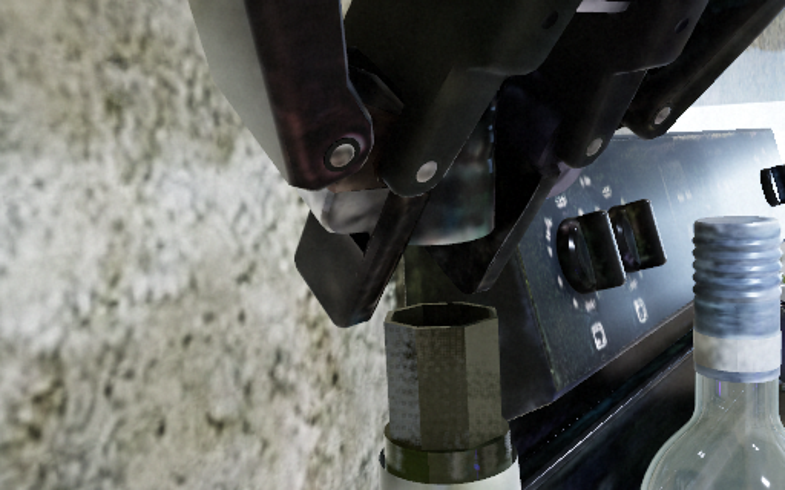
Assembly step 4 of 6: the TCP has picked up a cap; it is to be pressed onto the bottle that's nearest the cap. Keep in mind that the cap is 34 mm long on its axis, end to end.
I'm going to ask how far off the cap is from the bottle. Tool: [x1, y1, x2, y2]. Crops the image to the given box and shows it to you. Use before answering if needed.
[250, 190, 530, 470]
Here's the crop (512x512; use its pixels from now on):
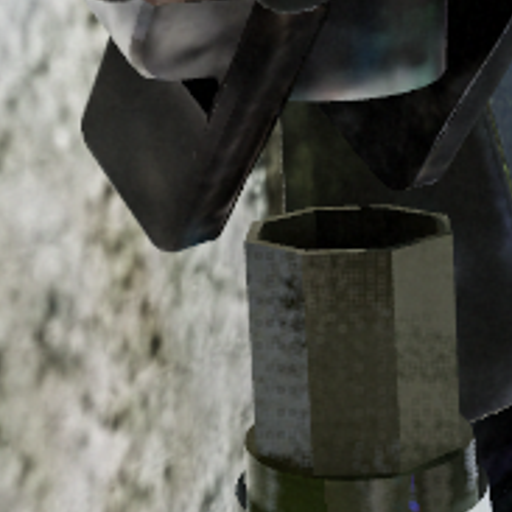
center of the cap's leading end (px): (309, 64)
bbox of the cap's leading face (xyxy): [175, 33, 445, 101]
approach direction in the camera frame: [0.06, 0.99, 0.13]
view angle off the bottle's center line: 77 deg
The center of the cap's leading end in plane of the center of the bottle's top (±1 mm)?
no
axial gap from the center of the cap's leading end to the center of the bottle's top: 20 mm
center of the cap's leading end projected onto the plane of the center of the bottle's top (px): (318, 232)
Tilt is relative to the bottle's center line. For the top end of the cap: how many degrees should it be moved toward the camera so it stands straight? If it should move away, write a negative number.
-9°
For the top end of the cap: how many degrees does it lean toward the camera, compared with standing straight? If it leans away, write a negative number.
+9°
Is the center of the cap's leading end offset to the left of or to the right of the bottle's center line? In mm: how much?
3 mm left
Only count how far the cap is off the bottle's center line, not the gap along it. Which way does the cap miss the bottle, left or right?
left
